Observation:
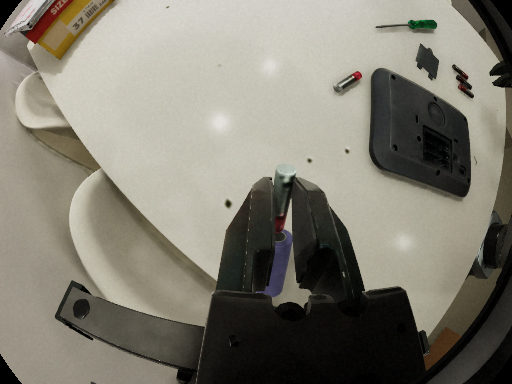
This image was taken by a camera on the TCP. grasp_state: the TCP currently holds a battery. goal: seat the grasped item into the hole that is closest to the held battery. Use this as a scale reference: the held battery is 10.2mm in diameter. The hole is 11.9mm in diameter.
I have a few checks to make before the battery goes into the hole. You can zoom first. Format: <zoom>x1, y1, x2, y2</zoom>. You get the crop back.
<zoom>220, 160, 330, 270</zoom>
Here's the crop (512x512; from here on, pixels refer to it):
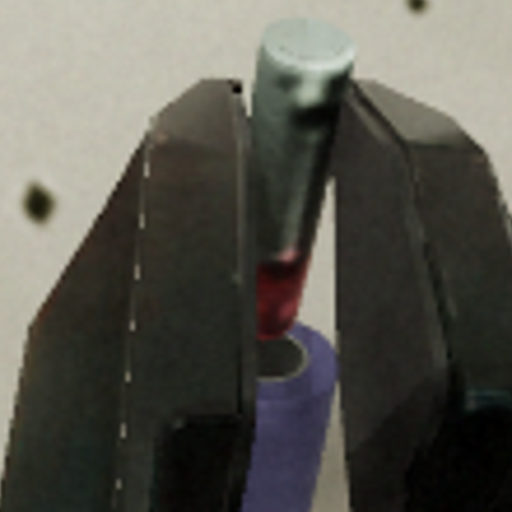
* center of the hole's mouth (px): [260, 353]
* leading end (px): [258, 318]
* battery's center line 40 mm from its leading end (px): [303, 73]
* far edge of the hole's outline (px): [263, 330]
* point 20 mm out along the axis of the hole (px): [277, 223]
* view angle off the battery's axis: 41 deg
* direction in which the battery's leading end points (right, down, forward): [-0.06, 0.77, 0.64]
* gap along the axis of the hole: 5.6 mm
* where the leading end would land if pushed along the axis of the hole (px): [253, 353]

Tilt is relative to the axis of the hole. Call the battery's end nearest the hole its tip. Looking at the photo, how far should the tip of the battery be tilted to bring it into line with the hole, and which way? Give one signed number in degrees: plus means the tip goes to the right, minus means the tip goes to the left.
2°

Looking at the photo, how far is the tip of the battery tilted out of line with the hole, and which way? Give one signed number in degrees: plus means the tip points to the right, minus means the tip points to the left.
-2°

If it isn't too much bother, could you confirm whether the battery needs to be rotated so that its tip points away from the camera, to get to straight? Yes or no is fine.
No

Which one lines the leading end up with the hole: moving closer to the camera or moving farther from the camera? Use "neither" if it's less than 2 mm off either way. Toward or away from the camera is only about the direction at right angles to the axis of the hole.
neither
